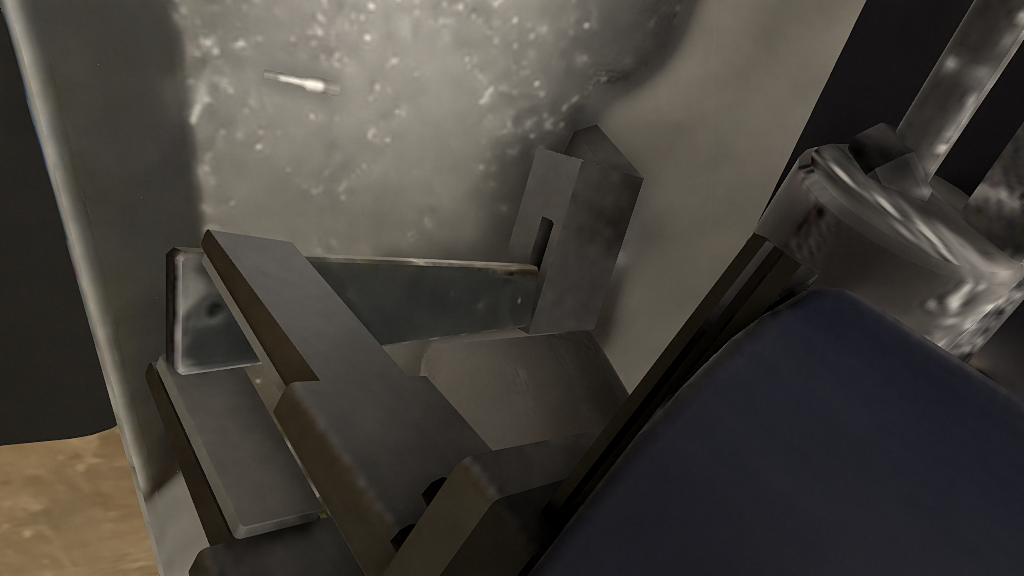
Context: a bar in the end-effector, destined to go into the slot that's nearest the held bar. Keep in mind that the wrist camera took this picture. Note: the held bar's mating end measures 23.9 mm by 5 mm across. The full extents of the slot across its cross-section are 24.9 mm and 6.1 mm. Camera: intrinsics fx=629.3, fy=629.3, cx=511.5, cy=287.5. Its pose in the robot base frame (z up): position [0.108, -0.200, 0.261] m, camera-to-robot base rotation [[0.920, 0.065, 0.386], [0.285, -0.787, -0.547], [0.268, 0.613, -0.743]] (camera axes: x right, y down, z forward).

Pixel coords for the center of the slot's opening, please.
(538, 250)
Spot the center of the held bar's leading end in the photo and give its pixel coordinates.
(530, 294)
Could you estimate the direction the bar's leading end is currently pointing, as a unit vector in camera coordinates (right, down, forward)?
[0.61, -0.03, 0.80]
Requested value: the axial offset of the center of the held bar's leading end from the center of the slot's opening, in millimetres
2.0
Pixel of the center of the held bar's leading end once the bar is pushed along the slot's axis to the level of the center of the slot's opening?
(534, 294)
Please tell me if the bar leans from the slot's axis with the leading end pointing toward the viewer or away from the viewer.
Away
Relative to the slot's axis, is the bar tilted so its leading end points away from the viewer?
Yes
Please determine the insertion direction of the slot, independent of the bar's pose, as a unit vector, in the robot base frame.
[0.88, -0.25, -0.41]
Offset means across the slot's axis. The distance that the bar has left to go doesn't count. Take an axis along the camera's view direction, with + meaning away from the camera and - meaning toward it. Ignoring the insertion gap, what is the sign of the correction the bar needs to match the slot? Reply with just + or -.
-
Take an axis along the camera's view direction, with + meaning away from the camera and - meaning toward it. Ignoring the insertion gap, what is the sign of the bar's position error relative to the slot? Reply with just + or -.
+
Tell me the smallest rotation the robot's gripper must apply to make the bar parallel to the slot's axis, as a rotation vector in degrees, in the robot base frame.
[-1, -2, 0]
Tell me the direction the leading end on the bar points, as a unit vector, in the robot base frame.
[0.86, -0.24, -0.45]
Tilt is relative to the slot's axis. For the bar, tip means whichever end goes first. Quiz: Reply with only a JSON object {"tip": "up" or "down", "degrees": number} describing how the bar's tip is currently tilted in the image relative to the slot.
{"tip": "up", "degrees": 2}
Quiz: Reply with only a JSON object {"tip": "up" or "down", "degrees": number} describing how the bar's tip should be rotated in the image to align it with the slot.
{"tip": "down", "degrees": 2}
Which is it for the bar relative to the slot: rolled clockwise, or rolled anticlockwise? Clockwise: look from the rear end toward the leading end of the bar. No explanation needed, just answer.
Anticlockwise
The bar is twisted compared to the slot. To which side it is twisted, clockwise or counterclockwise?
Counterclockwise
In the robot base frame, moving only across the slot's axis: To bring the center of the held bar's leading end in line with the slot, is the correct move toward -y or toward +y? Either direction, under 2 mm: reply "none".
+y
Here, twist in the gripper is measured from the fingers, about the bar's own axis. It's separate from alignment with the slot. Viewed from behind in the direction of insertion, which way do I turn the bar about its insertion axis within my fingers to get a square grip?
Clockwise
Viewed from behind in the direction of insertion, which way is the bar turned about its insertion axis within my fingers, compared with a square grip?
Anticlockwise
